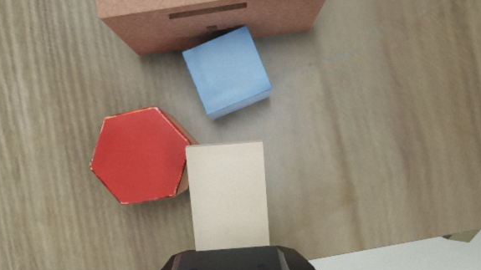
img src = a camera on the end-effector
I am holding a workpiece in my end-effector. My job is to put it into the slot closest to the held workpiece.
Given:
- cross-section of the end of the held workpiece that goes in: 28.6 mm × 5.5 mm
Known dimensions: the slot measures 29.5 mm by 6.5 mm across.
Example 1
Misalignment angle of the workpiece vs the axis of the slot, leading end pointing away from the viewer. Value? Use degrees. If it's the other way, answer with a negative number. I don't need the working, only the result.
-18

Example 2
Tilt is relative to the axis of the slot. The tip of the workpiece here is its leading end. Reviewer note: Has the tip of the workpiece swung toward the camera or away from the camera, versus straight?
The tip has swung 18° toward the camera.

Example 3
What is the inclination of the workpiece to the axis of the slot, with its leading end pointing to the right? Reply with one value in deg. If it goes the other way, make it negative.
+2

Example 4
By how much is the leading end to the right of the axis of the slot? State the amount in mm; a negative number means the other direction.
-0.5

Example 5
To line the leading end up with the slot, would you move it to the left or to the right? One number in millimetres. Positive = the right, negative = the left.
+0.5

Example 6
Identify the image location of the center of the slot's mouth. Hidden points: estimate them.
(207, 10)

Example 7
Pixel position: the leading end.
(223, 143)

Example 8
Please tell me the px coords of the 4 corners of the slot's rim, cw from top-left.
(166, 14), (247, 2), (246, 7), (169, 19)

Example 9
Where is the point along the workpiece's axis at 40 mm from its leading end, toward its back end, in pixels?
(232, 240)

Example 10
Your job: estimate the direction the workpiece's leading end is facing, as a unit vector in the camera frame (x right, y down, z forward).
[-0.09, -0.95, -0.29]

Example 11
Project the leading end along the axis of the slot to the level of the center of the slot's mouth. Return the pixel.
(206, 11)

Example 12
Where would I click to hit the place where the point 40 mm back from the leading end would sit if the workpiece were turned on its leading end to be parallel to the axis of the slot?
(238, 251)
